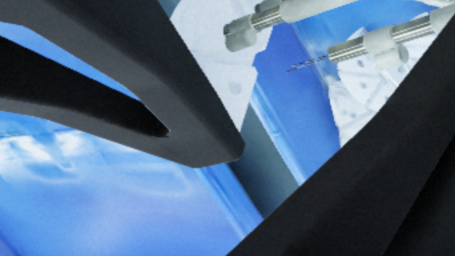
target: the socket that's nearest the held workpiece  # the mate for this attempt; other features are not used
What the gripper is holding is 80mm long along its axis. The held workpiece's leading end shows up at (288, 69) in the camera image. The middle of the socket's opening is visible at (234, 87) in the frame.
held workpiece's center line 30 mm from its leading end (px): (421, 27)
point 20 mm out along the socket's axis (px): (308, 65)
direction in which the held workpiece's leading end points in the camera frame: [-0.84, 0.26, 0.47]
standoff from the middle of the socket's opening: 1.63 cm
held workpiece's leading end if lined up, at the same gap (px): (293, 69)
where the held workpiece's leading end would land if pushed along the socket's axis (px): (228, 87)
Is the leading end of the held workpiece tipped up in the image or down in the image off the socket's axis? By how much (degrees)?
down, 1 degree
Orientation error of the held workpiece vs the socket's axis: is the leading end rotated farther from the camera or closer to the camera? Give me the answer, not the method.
closer
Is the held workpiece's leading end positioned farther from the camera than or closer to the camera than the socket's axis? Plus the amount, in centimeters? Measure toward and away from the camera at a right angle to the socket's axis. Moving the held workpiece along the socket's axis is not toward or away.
closer, 0.16 cm
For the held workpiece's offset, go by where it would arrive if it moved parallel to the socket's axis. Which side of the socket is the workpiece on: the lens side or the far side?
the lens side
